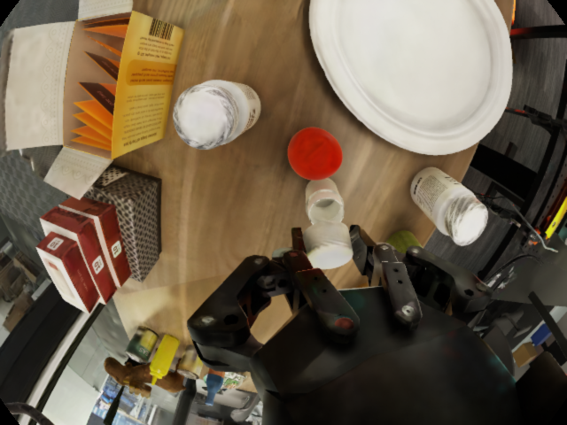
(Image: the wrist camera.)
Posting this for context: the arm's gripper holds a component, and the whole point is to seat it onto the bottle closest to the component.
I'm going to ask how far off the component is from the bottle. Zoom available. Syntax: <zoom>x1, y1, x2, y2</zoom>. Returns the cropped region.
<zoom>290, 190, 390, 290</zoom>
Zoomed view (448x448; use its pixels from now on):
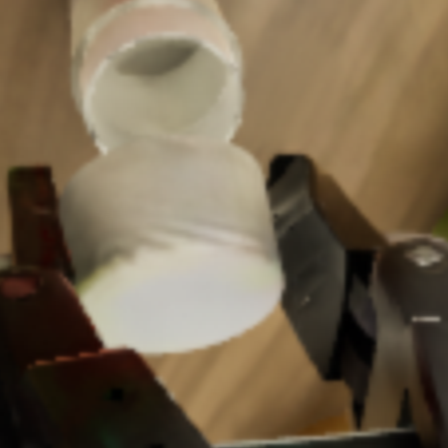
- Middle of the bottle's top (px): (164, 107)
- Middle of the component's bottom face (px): (161, 198)
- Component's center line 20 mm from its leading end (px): (180, 309)
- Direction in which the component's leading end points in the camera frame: [-0.03, -0.76, 0.64]
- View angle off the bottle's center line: 29.2°
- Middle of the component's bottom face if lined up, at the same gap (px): (181, 194)
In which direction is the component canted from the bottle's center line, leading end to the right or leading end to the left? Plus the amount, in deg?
Left, 0.1°
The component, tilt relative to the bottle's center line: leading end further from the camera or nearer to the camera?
Nearer
